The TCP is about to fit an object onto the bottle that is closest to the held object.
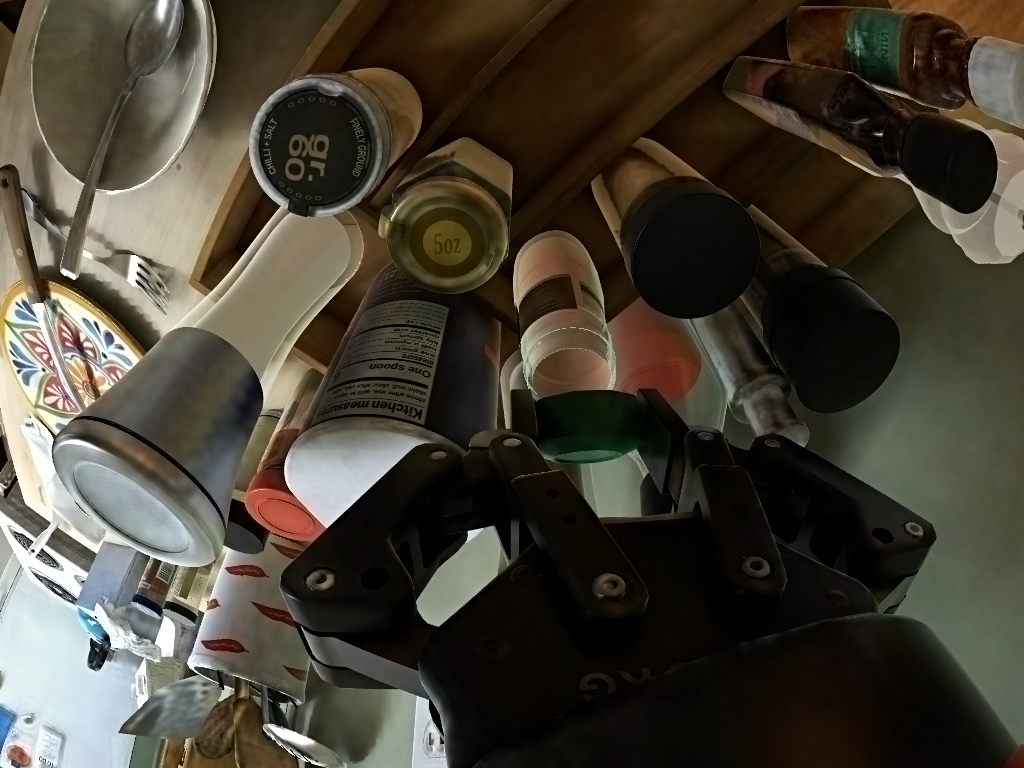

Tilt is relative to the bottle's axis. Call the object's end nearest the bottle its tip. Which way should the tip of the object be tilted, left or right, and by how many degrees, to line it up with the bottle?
Left, 4 degrees
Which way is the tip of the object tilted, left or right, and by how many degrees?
Right, 4 degrees
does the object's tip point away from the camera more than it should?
no
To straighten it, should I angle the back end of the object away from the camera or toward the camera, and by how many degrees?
Toward the camera, 30 degrees
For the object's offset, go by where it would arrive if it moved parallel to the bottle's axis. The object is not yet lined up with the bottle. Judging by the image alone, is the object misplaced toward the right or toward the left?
Toward the right
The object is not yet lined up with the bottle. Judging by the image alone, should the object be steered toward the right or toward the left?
Toward the left
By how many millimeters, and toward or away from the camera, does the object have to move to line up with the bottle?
3 mm away from the camera.
